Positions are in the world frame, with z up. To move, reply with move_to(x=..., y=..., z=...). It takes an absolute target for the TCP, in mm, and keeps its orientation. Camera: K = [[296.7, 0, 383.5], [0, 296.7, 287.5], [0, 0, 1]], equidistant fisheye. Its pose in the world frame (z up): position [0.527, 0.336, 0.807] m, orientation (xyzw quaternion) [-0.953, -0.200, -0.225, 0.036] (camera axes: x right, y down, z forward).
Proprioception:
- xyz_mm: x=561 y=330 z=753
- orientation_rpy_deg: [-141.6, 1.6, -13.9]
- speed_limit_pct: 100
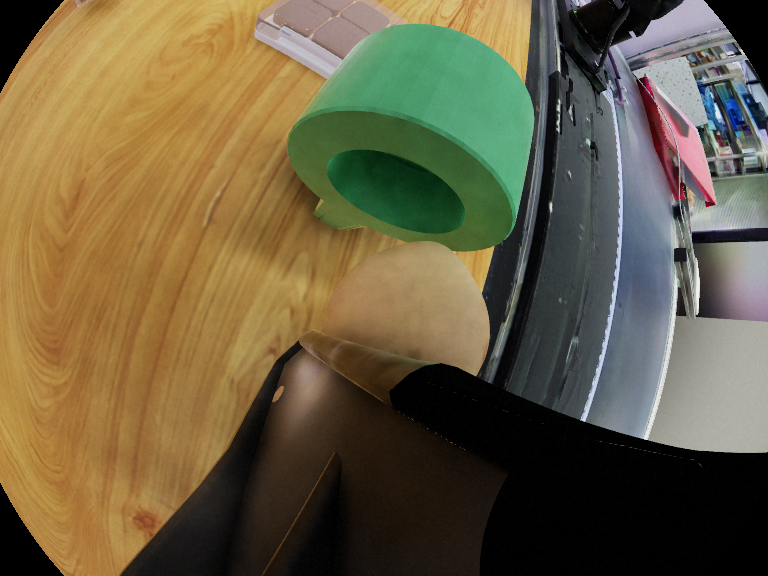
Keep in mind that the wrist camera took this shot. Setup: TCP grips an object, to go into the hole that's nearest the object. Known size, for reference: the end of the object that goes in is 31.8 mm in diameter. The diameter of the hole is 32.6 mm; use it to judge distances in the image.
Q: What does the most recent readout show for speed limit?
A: 100%

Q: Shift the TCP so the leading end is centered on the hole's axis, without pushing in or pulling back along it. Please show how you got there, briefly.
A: Now at x=561 y=330 z=753
Move by x=-10 y=0 z=-8
x: 561 - 10 = 551
y: 330 + 0 = 330
z: 753 - 8 = 745
Answer: move_to(x=551, y=330, z=745)
